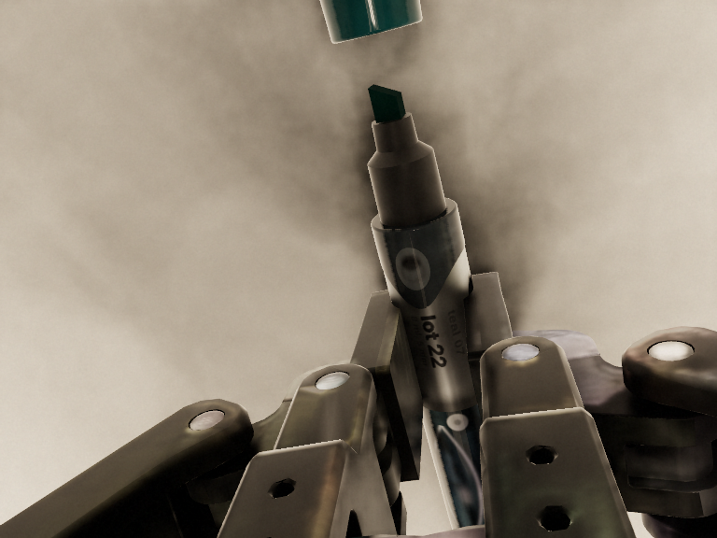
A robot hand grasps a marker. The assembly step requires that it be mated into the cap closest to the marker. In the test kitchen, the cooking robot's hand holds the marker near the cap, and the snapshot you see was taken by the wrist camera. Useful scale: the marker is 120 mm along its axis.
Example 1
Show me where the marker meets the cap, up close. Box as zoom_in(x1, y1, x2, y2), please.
zoom_in(220, 0, 540, 320)
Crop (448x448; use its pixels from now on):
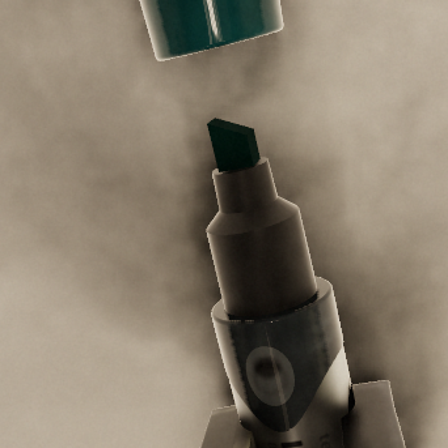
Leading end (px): (222, 118)
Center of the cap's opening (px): (220, 45)
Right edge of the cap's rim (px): (273, 32)
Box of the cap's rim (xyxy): [167, 32, 273, 58]
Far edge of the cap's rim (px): (219, 44)
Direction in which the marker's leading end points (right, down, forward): [-0.25, -0.89, -0.38]
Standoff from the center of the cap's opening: 8.2 mm
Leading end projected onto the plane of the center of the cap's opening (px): (207, 49)
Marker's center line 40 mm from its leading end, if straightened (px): (287, 408)
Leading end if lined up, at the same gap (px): (234, 111)
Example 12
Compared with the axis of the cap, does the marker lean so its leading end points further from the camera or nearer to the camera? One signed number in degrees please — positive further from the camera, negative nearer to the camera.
-3
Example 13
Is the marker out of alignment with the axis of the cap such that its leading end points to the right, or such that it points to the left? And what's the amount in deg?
Left, 1°
